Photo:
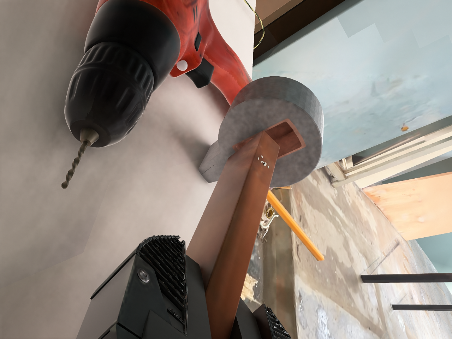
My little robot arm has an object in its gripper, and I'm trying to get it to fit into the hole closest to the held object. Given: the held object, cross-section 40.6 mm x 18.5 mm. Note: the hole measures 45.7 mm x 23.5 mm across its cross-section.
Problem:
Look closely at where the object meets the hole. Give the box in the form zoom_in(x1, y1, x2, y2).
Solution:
zoom_in(160, 70, 380, 290)
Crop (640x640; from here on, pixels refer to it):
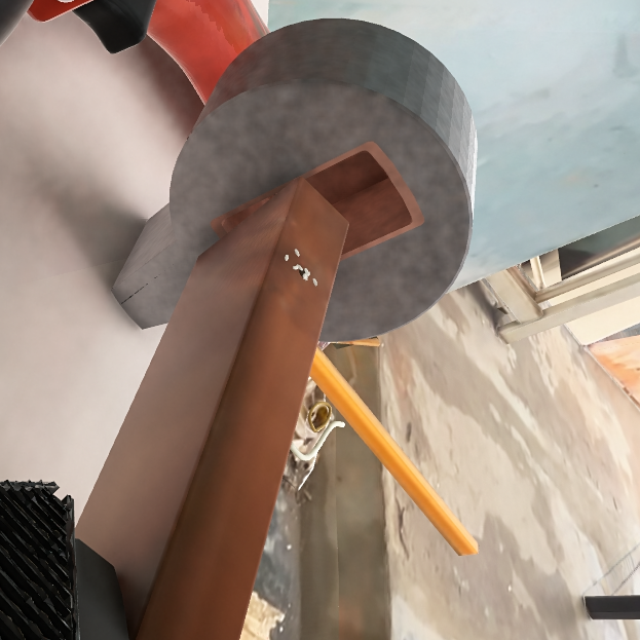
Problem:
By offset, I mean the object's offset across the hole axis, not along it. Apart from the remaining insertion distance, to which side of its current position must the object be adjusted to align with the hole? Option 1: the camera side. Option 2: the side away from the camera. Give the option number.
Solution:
1
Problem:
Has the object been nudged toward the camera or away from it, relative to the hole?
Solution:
Away from it
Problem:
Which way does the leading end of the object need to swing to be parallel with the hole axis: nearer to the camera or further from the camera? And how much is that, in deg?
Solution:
1° further
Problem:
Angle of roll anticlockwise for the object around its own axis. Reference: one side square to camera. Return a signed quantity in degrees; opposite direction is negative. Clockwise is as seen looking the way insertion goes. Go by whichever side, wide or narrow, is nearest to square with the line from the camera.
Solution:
-28
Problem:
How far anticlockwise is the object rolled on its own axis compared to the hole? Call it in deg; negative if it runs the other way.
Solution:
12
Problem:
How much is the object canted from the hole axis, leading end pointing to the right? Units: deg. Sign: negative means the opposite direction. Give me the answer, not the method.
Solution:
1
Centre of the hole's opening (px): [315, 221]
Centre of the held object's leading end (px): [271, 241]
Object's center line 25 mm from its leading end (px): [251, 296]
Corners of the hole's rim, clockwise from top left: [219, 222], [369, 147], [417, 221], [267, 288]
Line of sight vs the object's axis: 34°
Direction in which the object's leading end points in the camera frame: [0.25, -0.57, 0.79]
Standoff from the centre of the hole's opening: 2.0 mm
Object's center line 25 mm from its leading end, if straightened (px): [252, 296]
